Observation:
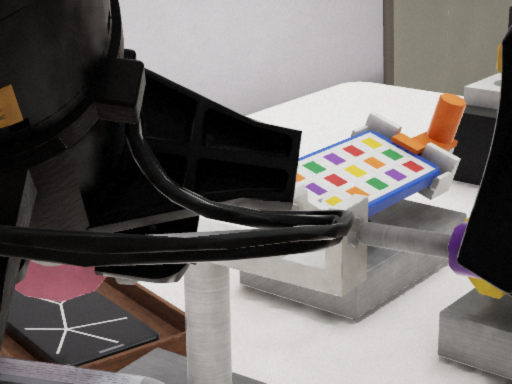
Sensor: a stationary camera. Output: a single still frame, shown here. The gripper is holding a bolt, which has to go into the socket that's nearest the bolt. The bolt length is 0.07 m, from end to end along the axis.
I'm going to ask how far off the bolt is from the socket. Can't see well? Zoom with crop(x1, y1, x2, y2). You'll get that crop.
crop(330, 170, 450, 290)
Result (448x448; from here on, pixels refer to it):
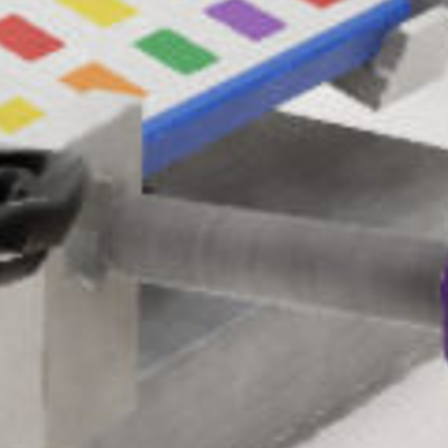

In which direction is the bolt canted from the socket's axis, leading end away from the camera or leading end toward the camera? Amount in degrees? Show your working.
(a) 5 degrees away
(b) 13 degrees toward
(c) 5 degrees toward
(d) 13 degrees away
Leading end at (111, 232)
30 mm back along its center line: (400, 278)
If it were straight, that would be at (409, 298)
The difference has a component of 11.3 px toward the camera
At about 4.4 px/mm, that's 11.3 / 4.4 = 2.6 mm
Its tail end leans asin(2.6 / 30) = 5° that way, so its leading end points away from the camera
Answer: a

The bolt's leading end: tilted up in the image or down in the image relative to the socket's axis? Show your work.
Leading end at (111, 232)
30 mm back along its center line: (400, 278)
If it were straight, that would be at (409, 298)
The difference has a component of 18.1 px up in the image
At about 11.35 px/mm, that's 18.1 / 11.35 = 1.6 mm
Its tail end leans asin(1.6 / 30) = 3° that way, so its leading end points down in the image
Answer: Down

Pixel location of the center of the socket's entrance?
(95, 226)

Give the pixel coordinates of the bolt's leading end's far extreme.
(130, 236)

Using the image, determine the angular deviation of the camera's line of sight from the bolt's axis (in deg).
58 degrees

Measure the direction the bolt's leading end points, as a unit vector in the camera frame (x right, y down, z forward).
[-0.78, -0.11, 0.61]

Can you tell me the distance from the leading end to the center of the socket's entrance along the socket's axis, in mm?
1.9 mm

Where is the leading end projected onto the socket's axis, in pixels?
(113, 230)

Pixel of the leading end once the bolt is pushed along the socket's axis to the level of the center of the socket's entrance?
(94, 228)
